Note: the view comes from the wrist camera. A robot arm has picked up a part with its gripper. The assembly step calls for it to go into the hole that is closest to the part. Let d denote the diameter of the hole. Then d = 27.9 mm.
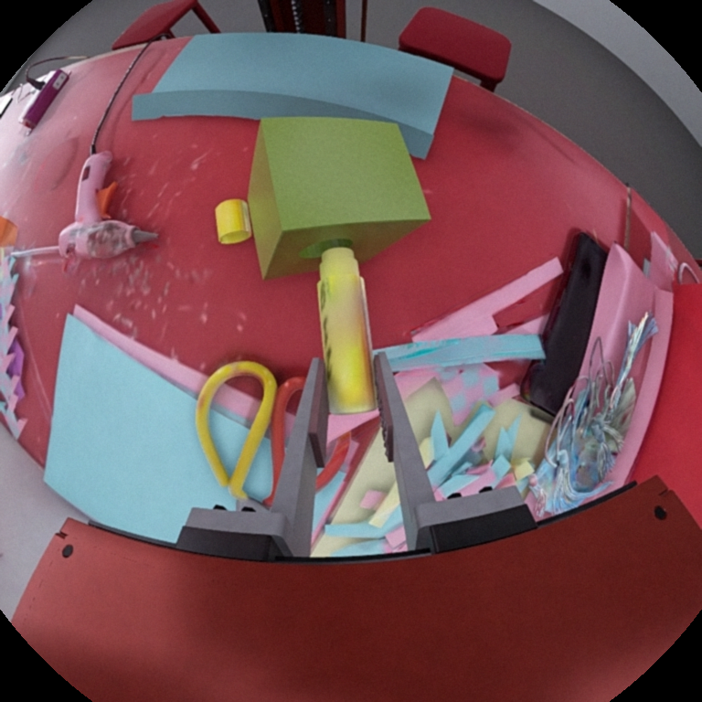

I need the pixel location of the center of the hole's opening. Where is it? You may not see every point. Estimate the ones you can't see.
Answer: x=325, y=248
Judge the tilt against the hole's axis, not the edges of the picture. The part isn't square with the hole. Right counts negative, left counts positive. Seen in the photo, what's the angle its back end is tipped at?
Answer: 7°
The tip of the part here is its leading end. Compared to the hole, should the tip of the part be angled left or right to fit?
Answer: Left.
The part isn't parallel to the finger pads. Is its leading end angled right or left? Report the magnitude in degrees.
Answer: Left, 1°
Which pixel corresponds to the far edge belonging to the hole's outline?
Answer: x=327, y=255
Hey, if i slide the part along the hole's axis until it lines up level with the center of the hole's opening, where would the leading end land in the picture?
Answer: x=336, y=250
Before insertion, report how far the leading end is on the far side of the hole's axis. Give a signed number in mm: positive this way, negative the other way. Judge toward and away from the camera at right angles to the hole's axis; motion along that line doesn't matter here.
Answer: 9.0
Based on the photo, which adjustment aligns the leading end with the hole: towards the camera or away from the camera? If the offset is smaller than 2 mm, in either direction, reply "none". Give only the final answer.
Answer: Towards
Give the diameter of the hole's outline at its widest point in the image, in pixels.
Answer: 55 px
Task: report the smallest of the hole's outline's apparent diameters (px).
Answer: 15 px
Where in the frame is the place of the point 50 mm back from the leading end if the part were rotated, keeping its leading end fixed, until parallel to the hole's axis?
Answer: x=359, y=345
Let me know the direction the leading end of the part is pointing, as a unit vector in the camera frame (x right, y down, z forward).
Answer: [-0.11, -0.99, 0.13]
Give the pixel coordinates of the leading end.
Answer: x=337, y=254
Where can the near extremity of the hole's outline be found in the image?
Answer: x=323, y=241
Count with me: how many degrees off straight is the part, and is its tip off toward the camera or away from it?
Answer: 12 degrees, away from the camera.
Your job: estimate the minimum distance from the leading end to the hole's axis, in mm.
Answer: 10.3 mm
